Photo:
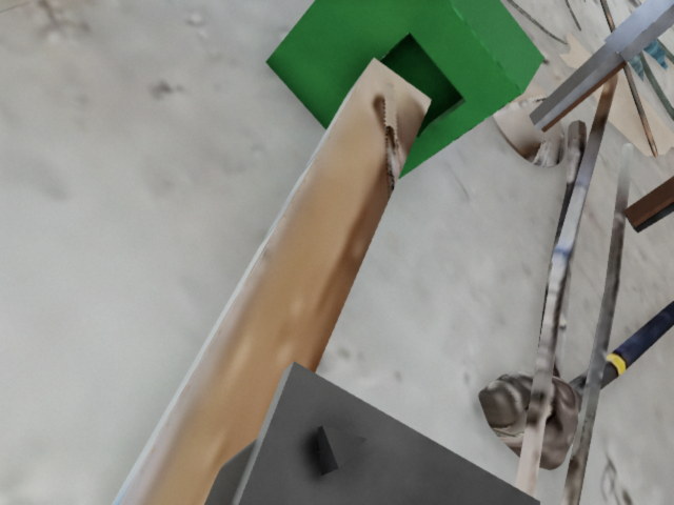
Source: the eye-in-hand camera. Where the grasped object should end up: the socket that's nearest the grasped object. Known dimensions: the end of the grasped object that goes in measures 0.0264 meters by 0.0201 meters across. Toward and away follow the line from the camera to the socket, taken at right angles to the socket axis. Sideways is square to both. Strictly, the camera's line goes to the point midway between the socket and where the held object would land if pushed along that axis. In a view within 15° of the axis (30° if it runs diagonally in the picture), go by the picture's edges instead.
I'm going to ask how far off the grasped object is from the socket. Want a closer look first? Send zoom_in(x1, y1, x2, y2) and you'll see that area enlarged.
zoom_in(230, 20, 520, 310)
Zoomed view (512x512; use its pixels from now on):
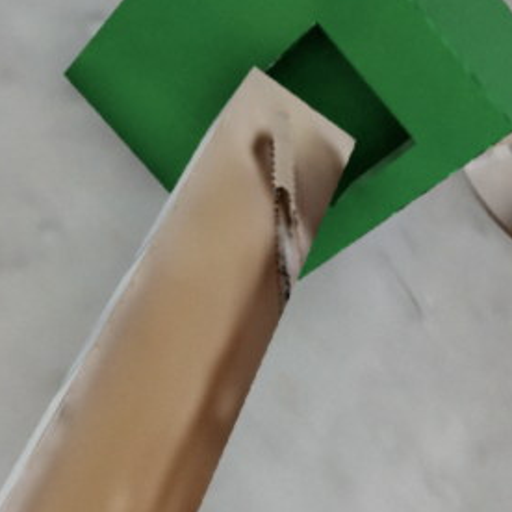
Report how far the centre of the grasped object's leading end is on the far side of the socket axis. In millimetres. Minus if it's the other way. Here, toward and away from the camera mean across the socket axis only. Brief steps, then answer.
Leading end at (281, 132), socket at (324, 119)
Gap along the axis ≈ 6.7 mm
Pushed straight in, it lands at (293, 120)
Its miss has a component of 22.0 px away from the camera
Scale that way ≈ 4.09 px/mm
Offset = 22.0 / 4.09 = 5.4 mm
=> 5.4
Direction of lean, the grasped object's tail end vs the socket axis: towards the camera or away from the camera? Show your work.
If it were straight, the grasped object would be seen about 34° from end-on
It's seen about 40° from end-on
Its tail end leans 40 - 34 = 6° away from the camera, so its leading end points towards the camera
=> Away
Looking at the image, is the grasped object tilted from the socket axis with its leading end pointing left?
Yes
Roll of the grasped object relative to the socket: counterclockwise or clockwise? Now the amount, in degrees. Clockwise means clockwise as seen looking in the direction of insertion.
8° counterclockwise
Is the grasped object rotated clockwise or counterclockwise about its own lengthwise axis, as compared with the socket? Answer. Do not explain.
Counterclockwise
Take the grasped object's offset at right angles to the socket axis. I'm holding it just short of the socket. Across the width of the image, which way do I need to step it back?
To the right.
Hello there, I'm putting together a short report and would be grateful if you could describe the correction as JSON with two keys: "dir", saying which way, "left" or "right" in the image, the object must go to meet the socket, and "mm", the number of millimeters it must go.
{"dir": "right", "mm": 4.7}
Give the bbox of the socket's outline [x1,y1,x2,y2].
[237, 21, 417, 207]
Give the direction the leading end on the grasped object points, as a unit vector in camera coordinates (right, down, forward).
[0.38, -0.73, 0.56]
